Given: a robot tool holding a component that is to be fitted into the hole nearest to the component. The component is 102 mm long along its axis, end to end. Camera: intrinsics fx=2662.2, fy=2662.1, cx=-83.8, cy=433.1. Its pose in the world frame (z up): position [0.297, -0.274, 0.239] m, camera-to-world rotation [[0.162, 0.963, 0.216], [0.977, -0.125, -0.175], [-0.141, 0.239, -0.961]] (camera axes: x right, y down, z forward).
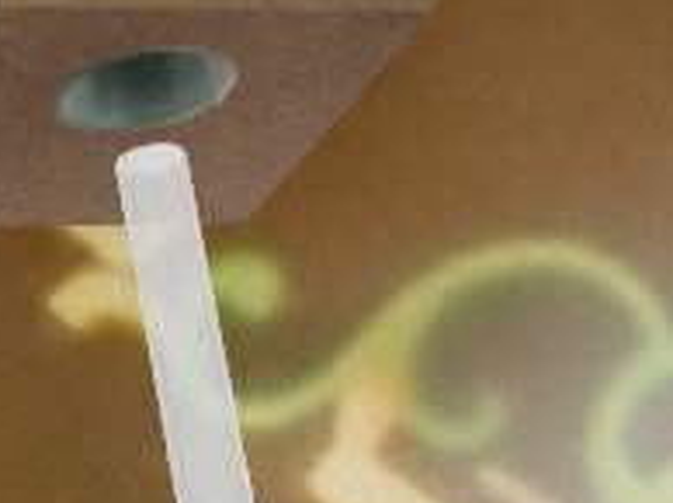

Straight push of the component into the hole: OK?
Not yet. Shift the component 5 mm toward the camera. Then guide it straight in.
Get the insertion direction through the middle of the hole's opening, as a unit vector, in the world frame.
[-0.86, -0.07, -0.51]
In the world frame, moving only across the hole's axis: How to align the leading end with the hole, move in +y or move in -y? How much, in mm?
+y, 1 mm
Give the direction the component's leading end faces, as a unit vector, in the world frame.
[-0.86, -0.08, -0.51]
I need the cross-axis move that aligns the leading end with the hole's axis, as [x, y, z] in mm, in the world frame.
[-2.4, 0.6, 4.0]
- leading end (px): [150, 159]
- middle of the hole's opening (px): [144, 90]
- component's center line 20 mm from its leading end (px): [203, 441]
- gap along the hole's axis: 3 mm
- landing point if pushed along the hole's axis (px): [143, 120]
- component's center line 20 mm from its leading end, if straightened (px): [202, 440]
